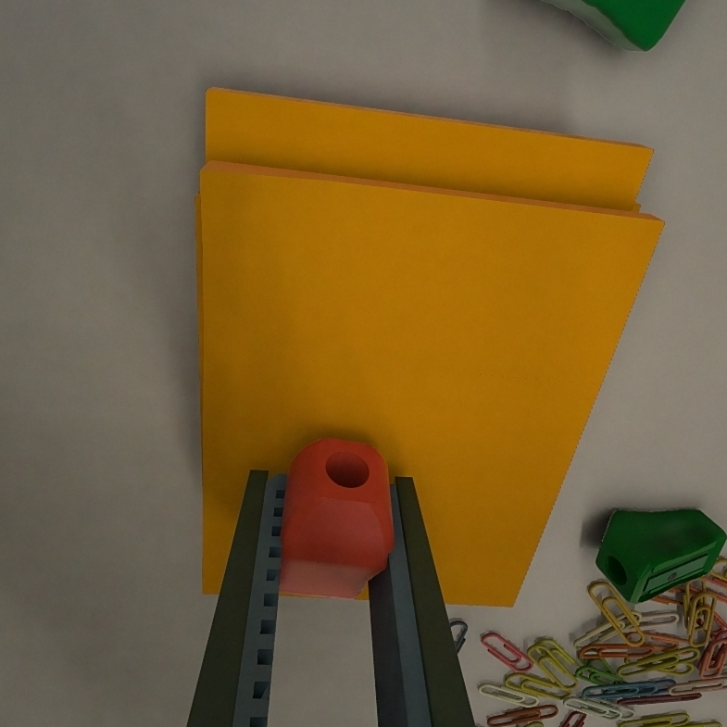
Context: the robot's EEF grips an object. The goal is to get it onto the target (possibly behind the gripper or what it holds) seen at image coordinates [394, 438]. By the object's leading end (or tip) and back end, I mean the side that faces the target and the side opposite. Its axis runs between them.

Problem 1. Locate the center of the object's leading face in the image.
(329, 500)

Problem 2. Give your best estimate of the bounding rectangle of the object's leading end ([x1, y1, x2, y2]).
[272, 437, 387, 555]

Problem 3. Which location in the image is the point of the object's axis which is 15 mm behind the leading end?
(327, 570)

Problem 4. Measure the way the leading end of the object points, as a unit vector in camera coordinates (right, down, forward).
[-0.03, -0.50, 0.86]

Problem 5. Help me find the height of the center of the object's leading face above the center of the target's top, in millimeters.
3.6 mm

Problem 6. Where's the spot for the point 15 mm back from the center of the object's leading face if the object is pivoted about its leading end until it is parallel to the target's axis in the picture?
(327, 566)

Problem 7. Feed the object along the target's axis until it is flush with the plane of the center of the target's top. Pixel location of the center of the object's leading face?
(329, 486)

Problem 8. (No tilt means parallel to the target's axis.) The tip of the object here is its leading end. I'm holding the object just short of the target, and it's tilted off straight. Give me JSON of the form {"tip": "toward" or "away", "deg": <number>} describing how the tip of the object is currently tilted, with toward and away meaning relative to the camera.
{"tip": "toward", "deg": 4.4}

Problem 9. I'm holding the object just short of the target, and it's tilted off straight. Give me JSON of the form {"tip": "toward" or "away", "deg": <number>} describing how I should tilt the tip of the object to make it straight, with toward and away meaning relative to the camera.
{"tip": "away", "deg": 4.4}

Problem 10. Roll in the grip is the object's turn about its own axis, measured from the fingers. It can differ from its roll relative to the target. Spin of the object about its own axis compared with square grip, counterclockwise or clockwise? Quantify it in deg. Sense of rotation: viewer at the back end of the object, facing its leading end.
Clockwise, 6.2°

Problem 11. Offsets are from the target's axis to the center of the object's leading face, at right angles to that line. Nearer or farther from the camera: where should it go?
nearer

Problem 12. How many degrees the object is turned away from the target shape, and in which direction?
5.6° clockwise

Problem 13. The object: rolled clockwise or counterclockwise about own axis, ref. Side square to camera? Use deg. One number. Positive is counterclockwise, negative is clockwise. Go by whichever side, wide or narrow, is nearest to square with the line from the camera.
-10.4

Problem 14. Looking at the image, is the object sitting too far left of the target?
Yes

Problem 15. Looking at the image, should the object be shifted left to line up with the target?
No

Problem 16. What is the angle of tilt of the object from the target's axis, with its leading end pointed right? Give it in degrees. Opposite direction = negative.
+0.6
